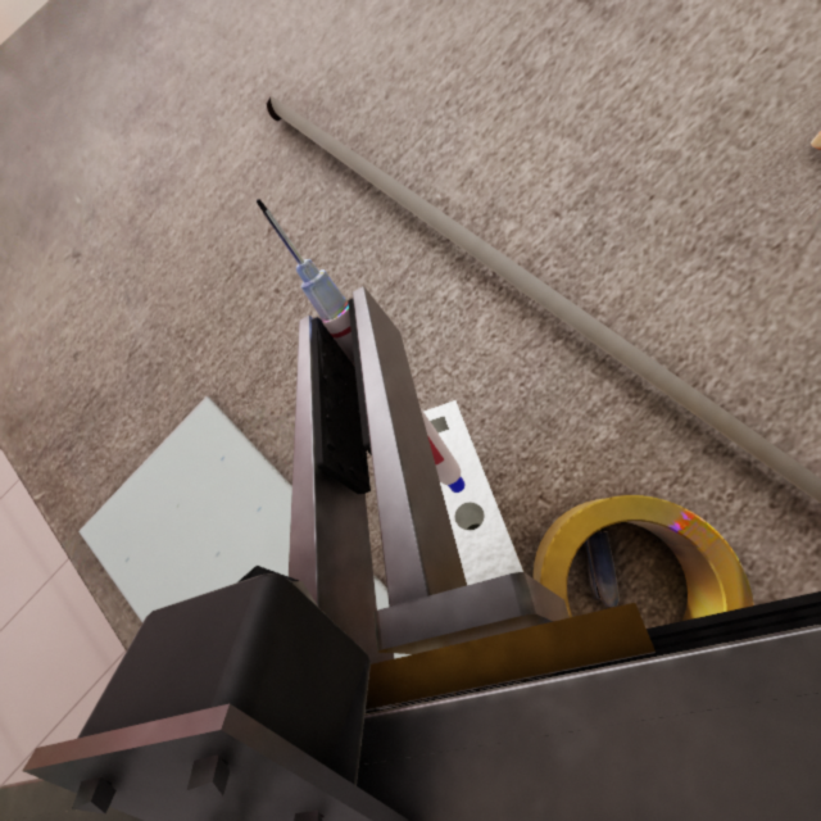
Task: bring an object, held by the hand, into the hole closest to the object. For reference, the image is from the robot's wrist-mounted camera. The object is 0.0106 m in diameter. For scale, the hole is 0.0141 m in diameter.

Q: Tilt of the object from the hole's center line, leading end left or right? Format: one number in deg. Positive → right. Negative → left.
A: 10
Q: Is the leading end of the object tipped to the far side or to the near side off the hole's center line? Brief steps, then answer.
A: Leading end at [458, 487]
50 mm back along its center line: [400, 404]
If it were straight, that would be at [433, 419]
The difference has a component of 30.3 px to the far side
At about 2.28 px/mm, that's 30.3 / 2.28 = 13.3 mm
Its tail end leans asin(13.3 / 50) = 15° that way, so its leading end points to the near side
Answer: Near side
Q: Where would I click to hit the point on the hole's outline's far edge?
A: [464, 502]
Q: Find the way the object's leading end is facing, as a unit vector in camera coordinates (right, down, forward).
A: [0.47, 0.68, 0.56]
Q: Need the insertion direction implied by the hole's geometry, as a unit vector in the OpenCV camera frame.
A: [0.25, 0.58, 0.77]
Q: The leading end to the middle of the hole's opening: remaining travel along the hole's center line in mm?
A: 30.2 mm
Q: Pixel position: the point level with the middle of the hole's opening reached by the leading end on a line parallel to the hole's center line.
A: [469, 516]
